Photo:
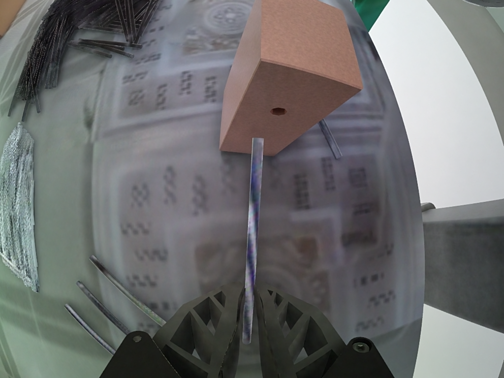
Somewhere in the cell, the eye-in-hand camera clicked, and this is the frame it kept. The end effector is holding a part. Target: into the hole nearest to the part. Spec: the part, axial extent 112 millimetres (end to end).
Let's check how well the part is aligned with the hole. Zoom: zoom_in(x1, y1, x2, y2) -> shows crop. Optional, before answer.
zoom_in(200, 90, 320, 210)
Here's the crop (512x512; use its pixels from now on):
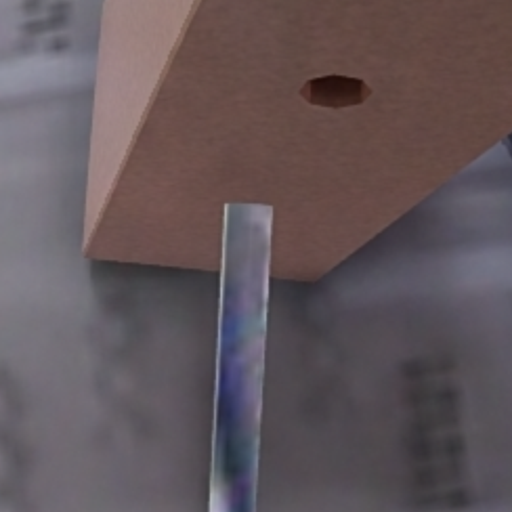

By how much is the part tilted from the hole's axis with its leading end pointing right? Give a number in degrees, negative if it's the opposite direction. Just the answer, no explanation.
2

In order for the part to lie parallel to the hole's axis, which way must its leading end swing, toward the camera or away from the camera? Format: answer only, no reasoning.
Away

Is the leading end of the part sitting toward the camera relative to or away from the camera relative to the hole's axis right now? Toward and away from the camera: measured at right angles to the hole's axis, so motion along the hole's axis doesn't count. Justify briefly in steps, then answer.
Leading end at [248, 205], hole at [335, 92]
Gap along the axis ≈ 10.1 mm
Pushed straight in, it lands at [250, 115]
Its miss has a component of 24.6 px away from the camera
Scale that way ≈ 4.46 px/mm
Offset = 24.6 / 4.46 = 5.5 mm
Final answer: Away
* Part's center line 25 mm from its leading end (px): [235, 450]
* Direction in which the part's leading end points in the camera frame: [0.05, -0.99, -0.15]
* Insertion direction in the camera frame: [0.03, -0.99, 0.15]
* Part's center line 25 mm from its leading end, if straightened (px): [242, 453]
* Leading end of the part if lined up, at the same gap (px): [336, 185]
